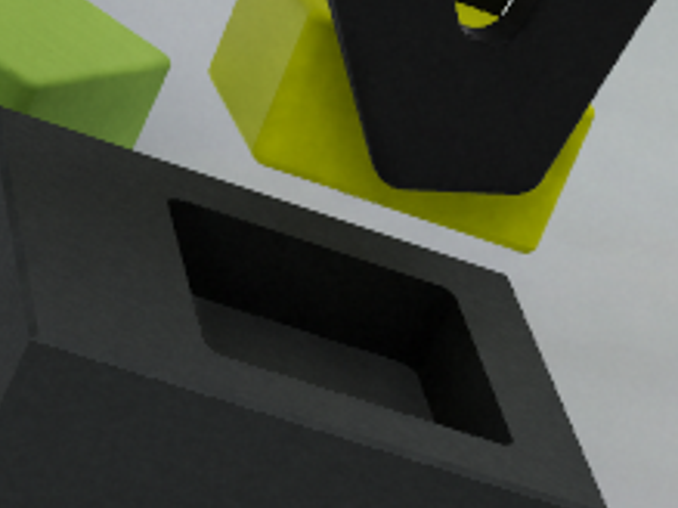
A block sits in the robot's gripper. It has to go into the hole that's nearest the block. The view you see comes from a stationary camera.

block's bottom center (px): (364, 165)
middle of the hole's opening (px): (336, 318)
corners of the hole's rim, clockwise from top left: (165, 194), (453, 289), (517, 449), (206, 350)
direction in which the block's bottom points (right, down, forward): [-0.37, 0.89, 0.26]
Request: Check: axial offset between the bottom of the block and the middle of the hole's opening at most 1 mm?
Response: no
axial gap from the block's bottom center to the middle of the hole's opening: 10.8 mm
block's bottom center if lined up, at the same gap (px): (385, 219)
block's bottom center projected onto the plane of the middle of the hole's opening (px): (317, 261)
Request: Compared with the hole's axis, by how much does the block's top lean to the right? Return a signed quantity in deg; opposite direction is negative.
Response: -3
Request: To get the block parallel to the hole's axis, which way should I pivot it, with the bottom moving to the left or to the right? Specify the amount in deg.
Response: left, 3°
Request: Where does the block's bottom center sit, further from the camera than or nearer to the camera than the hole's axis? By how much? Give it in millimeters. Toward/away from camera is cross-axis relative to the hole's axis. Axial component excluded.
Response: further, 10.5 mm
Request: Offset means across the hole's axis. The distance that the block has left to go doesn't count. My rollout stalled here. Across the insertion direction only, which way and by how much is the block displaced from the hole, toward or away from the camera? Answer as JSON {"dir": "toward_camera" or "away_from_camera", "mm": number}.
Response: {"dir": "away_from_camera", "mm": 10.5}
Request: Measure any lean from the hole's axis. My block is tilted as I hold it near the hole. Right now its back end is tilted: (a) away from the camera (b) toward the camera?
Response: a
